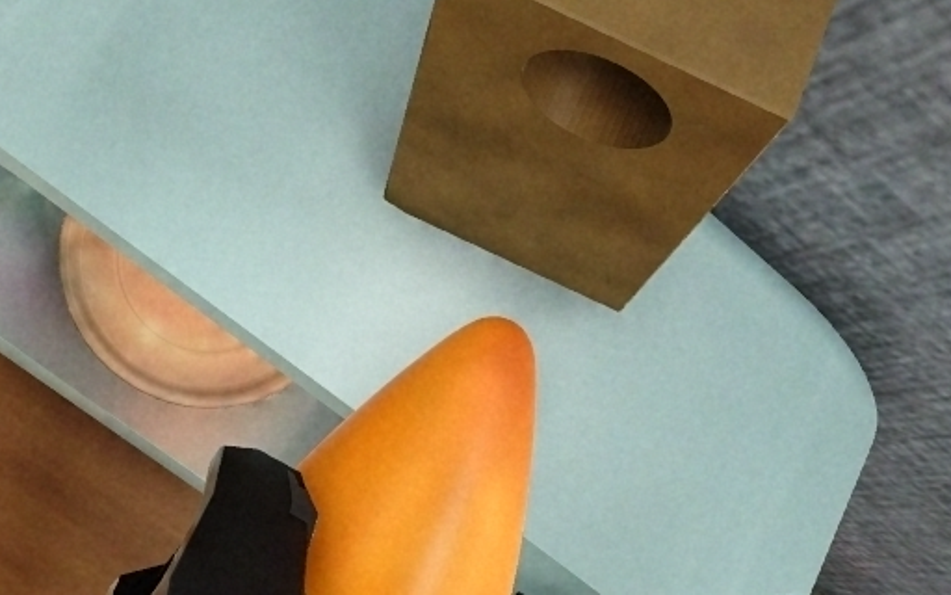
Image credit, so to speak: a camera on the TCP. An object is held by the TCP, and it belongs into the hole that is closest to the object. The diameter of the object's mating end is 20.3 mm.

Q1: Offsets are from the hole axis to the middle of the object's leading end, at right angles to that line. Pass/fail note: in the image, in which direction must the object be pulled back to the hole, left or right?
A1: Left
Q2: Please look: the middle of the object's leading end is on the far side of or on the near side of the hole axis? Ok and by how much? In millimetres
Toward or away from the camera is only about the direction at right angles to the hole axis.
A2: 3.0 mm to the near side
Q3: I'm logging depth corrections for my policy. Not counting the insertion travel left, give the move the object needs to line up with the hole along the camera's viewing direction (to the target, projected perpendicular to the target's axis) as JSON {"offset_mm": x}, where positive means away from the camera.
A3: {"offset_mm": 3.0}
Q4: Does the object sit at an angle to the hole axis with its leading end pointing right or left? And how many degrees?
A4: 4° right
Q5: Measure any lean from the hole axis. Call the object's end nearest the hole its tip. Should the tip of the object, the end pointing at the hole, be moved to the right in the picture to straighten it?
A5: No
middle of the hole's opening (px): x=595, y=101
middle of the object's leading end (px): x=511, y=322
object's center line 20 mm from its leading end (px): x=435, y=466
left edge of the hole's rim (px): x=521, y=69
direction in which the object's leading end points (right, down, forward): [0.44, -0.80, 0.41]
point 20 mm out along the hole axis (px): x=540, y=225
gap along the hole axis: 34.6 mm
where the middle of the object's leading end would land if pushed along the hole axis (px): x=611, y=95
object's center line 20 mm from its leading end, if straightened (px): x=446, y=472
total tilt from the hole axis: 4°
